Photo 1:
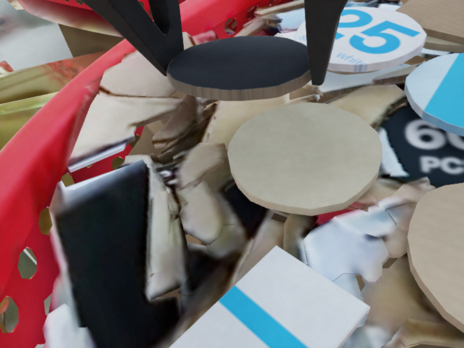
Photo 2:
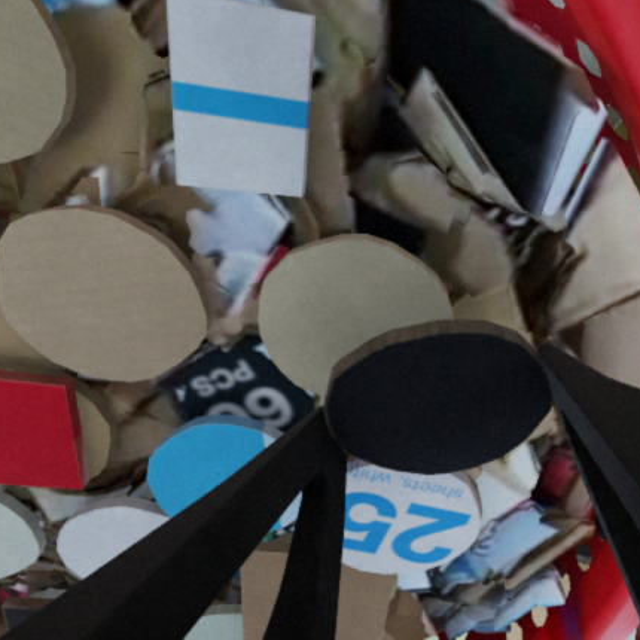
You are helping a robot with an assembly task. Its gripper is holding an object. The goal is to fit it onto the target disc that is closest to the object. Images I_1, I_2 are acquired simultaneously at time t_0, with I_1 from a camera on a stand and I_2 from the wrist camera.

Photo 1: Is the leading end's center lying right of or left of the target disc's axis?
Left
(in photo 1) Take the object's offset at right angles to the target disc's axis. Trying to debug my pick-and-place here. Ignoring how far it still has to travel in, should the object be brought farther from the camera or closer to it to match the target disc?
Closer
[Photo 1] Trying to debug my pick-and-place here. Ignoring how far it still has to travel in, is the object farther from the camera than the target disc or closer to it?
Farther
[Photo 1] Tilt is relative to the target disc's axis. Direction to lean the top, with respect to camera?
Toward the camera.
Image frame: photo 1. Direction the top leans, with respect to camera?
Away from the camera.
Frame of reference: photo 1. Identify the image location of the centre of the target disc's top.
(303, 148)
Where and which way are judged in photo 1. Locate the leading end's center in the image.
(242, 69)
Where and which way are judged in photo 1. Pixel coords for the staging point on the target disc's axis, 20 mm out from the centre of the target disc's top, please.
(303, 106)
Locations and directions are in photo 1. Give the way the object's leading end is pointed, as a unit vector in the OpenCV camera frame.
[0.08, 0.81, 0.59]
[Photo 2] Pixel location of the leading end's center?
(438, 397)
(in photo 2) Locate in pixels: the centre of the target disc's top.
(355, 328)
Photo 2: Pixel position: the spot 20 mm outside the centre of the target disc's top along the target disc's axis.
(344, 375)
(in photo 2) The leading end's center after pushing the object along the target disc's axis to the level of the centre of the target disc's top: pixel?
(435, 323)
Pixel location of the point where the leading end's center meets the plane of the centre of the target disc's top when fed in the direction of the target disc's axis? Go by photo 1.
(250, 131)
